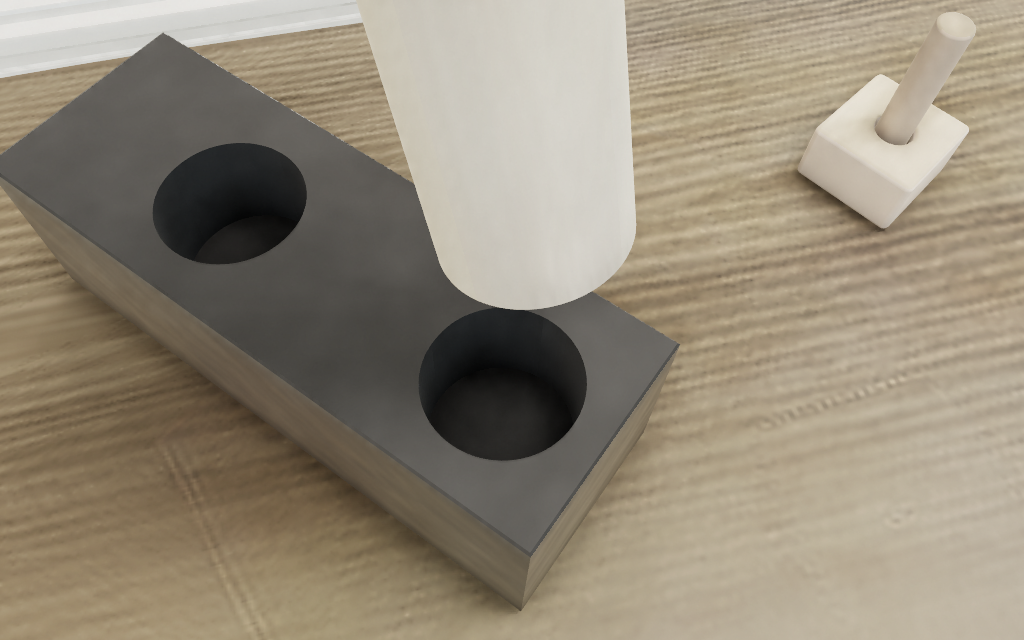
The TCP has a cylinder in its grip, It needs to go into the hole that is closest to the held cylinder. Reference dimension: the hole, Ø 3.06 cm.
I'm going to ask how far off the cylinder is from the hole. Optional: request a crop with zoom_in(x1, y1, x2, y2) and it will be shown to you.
zoom_in(150, 0, 780, 630)
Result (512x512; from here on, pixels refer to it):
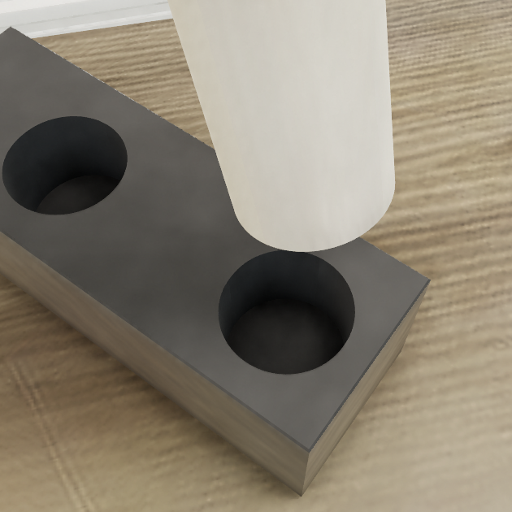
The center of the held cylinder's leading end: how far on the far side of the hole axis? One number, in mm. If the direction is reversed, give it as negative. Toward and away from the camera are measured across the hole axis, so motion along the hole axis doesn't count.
6.5
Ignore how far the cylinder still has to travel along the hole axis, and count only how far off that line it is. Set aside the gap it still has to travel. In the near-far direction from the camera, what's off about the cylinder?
It's too far from the camera.
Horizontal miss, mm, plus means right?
3.6 mm
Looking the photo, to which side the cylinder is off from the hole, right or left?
Right
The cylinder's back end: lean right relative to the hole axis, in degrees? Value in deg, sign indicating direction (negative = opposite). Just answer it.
-11.1
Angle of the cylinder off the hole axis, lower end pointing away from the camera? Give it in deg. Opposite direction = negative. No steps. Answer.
-7.3
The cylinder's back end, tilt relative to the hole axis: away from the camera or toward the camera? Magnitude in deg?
Away, 7.3°
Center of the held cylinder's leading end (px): (312, 187)
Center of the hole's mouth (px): (286, 309)
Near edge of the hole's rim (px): (282, 374)
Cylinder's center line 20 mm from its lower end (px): (295, 101)
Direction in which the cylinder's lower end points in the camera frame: [0.16, 0.60, 0.78]
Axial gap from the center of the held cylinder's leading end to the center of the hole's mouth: 37.5 mm
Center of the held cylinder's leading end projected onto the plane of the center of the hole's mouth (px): (304, 284)
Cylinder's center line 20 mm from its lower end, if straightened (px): (319, 112)
